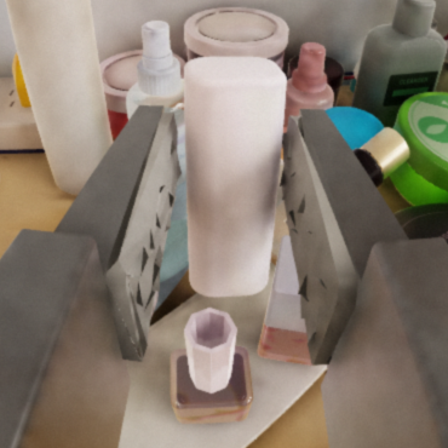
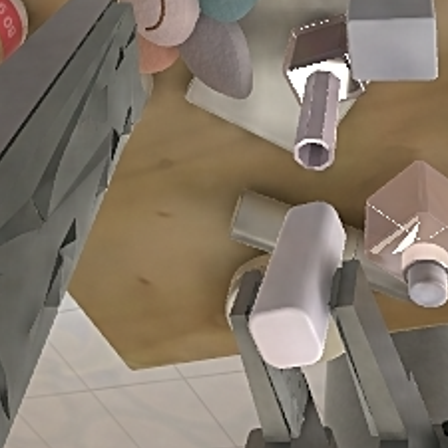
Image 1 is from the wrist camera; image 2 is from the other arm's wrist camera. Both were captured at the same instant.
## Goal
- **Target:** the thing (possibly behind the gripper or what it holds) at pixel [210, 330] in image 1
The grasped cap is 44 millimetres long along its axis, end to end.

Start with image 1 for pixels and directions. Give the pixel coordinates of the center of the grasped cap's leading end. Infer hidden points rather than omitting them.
[227, 270]
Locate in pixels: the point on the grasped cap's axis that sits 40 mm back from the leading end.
[233, 86]
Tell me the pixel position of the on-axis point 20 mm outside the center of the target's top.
[210, 294]
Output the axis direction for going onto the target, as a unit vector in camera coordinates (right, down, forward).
[0.00, 0.81, 0.58]
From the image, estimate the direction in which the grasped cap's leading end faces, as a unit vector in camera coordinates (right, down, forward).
[0.00, 0.93, 0.37]
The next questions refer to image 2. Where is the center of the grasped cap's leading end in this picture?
[315, 226]
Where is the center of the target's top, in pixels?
[313, 154]
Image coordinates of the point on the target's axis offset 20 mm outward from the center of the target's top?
[307, 199]
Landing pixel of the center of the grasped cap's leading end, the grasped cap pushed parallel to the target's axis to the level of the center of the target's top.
[324, 153]
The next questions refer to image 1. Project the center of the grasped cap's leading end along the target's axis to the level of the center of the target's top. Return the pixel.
[224, 331]
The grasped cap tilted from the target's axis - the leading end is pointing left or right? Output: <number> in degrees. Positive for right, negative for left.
0
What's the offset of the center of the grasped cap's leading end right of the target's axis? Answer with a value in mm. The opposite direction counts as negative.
3.7
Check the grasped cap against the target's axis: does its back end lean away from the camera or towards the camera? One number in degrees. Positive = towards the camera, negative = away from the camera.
-14
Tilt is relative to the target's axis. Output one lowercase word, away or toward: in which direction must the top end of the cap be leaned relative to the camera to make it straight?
toward
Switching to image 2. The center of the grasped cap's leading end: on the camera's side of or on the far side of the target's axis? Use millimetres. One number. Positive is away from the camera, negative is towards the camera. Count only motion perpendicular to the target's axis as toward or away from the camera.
-1.3
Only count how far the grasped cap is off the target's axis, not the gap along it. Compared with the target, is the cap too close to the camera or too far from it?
Too close
